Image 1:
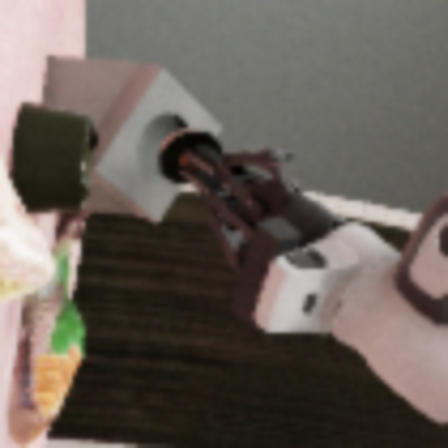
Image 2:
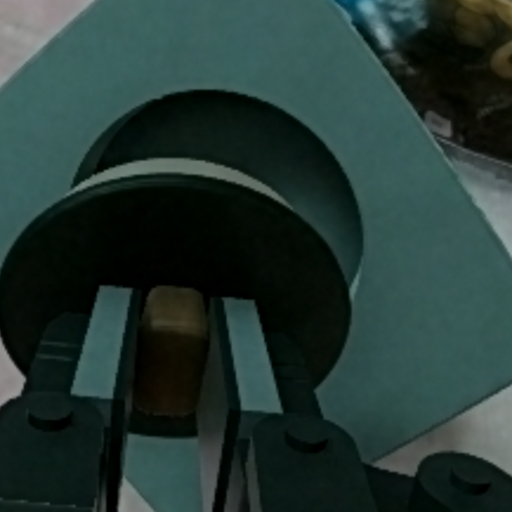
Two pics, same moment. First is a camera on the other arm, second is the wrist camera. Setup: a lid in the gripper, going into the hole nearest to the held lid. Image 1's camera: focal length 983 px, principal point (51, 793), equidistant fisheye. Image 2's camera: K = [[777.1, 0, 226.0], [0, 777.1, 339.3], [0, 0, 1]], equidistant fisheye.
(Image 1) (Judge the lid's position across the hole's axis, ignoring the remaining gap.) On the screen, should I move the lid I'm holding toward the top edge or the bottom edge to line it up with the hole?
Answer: bottom
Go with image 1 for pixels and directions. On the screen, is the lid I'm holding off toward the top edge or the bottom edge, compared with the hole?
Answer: top
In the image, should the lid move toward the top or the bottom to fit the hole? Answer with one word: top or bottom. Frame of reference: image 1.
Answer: bottom
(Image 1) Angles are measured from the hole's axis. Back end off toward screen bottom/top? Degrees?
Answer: Toward screen bottom, 22°
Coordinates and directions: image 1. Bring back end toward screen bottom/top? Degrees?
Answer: Toward screen top, 22°
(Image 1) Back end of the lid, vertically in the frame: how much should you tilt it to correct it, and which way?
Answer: 22°, up
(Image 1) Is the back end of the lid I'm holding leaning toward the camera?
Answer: Yes.
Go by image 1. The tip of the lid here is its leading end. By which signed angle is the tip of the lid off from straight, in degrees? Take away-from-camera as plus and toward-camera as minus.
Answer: +14°
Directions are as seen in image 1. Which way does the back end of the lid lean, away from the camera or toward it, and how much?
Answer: Toward the camera, 14 degrees.
